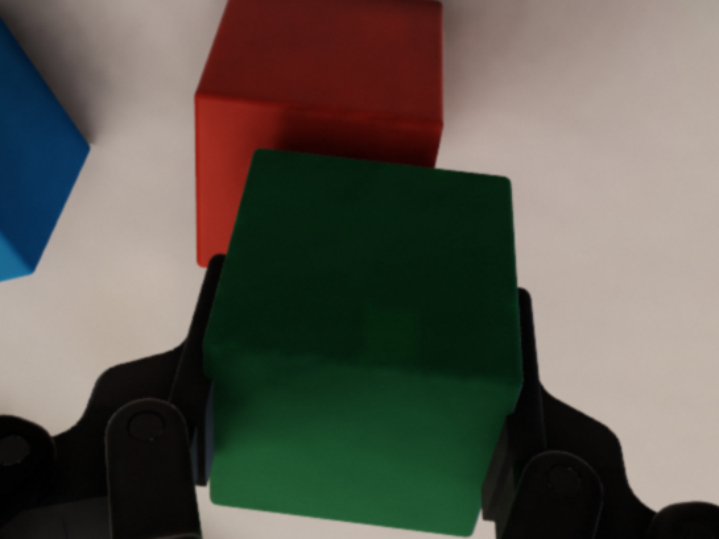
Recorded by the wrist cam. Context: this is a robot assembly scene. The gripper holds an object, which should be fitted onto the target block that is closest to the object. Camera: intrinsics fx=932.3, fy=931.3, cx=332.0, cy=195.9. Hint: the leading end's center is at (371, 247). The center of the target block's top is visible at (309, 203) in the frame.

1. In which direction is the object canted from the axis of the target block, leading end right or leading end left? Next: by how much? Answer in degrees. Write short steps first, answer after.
Leading end at (371, 247)
30 mm back along its center line: (359, 360)
If it were straight, that would be at (361, 359)
The difference has a component of 2.2 px left
At about 5.37 px/mm, that's 2.2 / 5.37 = 0.4 mm
Its back end leans asin(0.4 / 30) = 1° that way, so its leading end points right
Answer: Right, 1 degree
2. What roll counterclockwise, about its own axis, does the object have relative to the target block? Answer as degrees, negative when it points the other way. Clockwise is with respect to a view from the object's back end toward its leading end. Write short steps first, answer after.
Across its leading end, its midline runs from (253, 233) to (490, 261)
Matched to the target block, that would run from (253, 231) to (489, 263)
So it's rolled about 1° counterclockwise
Answer: 1
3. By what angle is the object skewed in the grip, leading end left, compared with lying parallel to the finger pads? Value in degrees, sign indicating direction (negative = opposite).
0
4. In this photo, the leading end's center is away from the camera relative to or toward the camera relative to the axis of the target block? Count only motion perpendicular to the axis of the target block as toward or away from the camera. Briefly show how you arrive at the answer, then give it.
Leading end at (371, 247), target block at (309, 203)
Gap along the axis ≈ 6.3 mm
Pushed straight on, it lands at (372, 227)
Its miss has a component of 16.0 px away from the camera
Scale that way ≈ 3.45 px/mm
Offset = 16.0 / 3.45 = 4.6 mm
Answer: Away
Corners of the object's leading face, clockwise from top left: (254, 143), (512, 173), (471, 335), (252, 309)
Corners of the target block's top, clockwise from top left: (192, 92), (445, 124), (409, 296), (194, 269)
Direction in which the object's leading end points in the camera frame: [0.10, -0.66, 0.74]
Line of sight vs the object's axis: 45 degrees
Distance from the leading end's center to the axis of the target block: 14.8 mm
